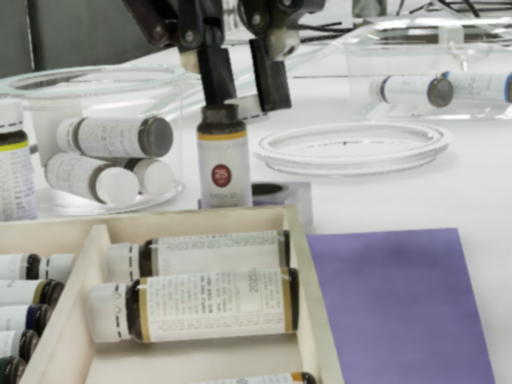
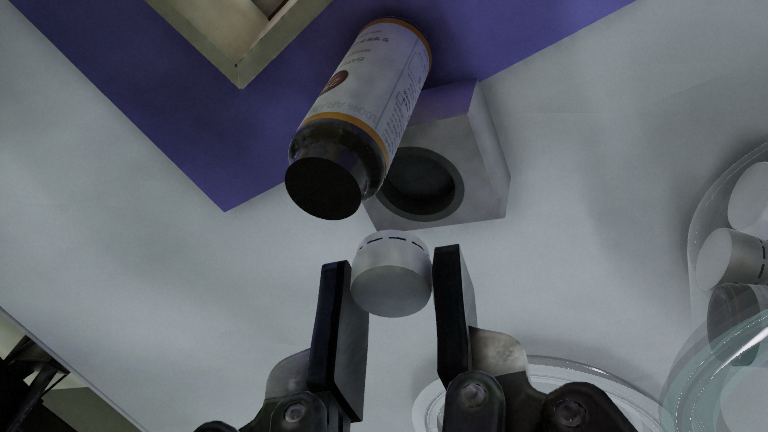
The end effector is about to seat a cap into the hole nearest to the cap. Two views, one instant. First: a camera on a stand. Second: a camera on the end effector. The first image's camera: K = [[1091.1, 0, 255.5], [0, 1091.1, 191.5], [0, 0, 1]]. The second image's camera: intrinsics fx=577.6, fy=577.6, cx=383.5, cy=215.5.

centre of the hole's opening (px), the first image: [258, 189]
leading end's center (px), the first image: [250, 123]
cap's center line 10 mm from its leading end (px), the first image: [246, 103]
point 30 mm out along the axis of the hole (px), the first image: [254, 131]
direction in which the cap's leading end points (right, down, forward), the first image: [0.21, 0.97, 0.11]
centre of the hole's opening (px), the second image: [416, 186]
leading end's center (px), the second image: [393, 256]
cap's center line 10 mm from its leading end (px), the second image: [391, 283]
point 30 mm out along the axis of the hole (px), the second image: [395, 250]
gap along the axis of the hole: 34.6 mm
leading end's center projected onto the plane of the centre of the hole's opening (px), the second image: [418, 180]
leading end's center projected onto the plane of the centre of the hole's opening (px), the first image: [254, 190]

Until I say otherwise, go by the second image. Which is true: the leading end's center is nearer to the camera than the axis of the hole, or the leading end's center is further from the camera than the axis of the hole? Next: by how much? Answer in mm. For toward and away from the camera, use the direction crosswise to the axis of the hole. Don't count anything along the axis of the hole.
2.6 mm nearer

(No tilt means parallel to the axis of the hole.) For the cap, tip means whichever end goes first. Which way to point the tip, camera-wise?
Toward the camera.

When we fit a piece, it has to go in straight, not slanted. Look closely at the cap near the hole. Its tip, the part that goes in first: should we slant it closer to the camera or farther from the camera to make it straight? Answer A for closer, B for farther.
A

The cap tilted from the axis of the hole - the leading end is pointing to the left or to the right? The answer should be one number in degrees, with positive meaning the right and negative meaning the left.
-10.3

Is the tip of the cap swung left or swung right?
It's swung left.

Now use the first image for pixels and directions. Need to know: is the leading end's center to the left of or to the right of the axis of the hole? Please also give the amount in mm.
2.1 mm left

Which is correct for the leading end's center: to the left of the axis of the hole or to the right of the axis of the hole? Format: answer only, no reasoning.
left
